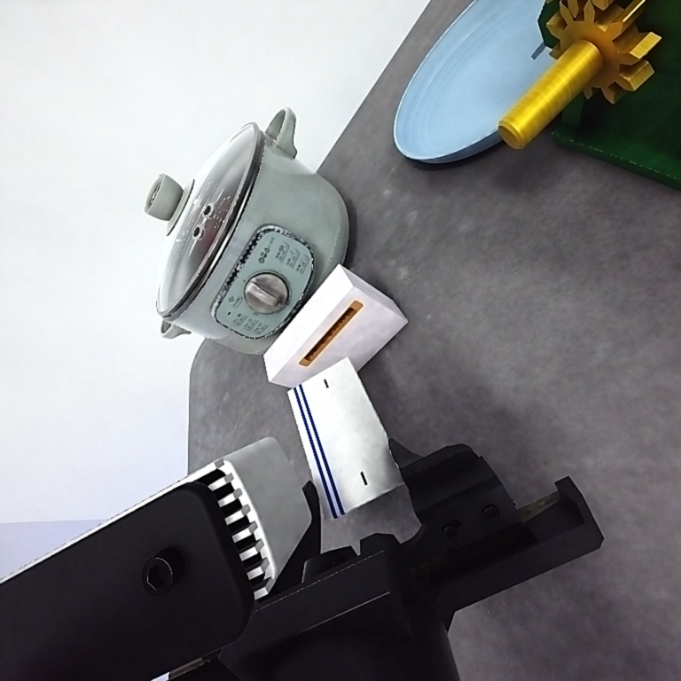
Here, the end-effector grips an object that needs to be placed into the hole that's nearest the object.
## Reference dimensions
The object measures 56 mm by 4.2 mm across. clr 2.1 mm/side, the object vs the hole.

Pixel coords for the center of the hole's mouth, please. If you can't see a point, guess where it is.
(329, 335)
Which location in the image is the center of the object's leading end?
(318, 374)
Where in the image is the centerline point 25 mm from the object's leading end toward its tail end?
(328, 401)
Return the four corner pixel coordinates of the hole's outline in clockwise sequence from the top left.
(350, 306), (357, 310), (311, 361), (303, 358)
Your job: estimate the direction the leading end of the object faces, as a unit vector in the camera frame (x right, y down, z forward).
[-0.35, -0.72, 0.61]
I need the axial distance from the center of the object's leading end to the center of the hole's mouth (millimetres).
22.8
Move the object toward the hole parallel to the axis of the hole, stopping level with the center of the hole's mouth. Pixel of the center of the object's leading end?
(311, 354)
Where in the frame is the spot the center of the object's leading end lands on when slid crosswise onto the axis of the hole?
(338, 355)
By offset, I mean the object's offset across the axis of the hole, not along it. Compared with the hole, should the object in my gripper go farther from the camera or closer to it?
It should go closer to the camera.
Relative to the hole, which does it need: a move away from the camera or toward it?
toward
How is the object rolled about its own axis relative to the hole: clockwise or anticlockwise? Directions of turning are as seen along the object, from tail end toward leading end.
Clockwise
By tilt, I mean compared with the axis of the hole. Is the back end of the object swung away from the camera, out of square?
Yes
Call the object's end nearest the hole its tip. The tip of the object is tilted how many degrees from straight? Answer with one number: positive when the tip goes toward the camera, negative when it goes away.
+6°
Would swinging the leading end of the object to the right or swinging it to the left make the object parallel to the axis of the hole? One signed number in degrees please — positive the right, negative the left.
1
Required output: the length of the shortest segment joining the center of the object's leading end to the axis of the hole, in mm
23.7
